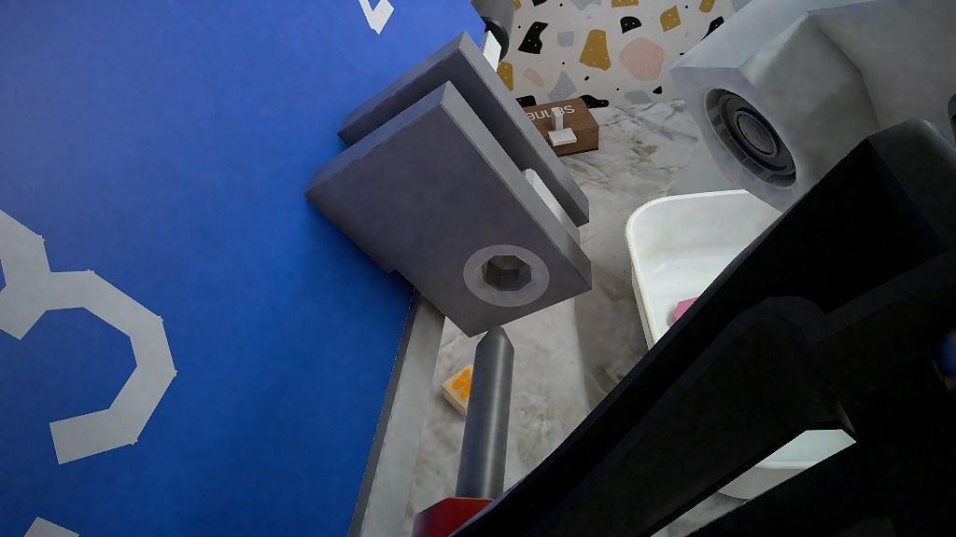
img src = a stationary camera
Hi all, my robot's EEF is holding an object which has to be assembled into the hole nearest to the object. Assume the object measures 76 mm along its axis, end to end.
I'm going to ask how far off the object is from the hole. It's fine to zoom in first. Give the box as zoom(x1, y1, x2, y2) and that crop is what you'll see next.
zoom(390, 190, 680, 480)
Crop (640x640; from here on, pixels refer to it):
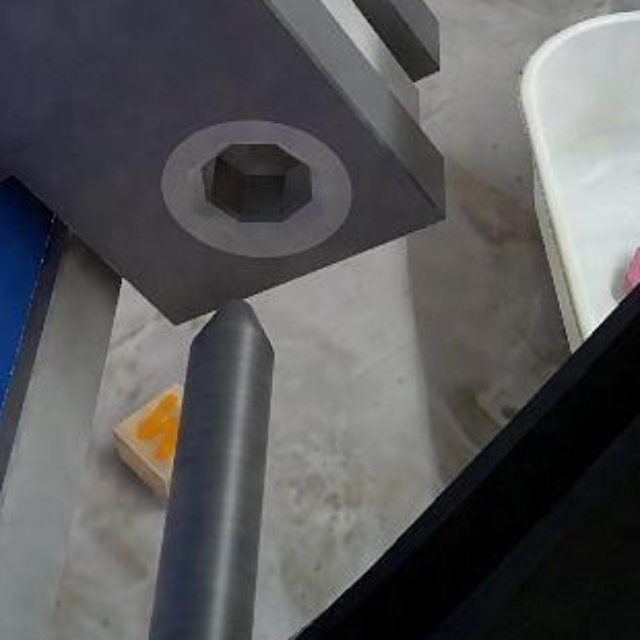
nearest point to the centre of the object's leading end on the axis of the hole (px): [249, 245]
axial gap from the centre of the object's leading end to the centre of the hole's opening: 6.2 mm
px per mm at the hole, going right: 11.9
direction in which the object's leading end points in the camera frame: [0.11, -0.67, 0.74]
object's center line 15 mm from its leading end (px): [220, 454]
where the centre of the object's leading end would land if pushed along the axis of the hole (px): [243, 255]

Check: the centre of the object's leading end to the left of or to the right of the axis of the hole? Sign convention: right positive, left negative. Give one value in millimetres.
-0.4

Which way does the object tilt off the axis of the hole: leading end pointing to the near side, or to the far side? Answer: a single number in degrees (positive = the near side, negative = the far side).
-1
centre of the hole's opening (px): [255, 191]
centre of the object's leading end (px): [237, 308]

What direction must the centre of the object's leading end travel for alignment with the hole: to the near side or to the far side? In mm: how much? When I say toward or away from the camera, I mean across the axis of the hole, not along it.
8.0 mm to the near side

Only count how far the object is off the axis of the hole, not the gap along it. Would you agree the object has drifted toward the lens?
No
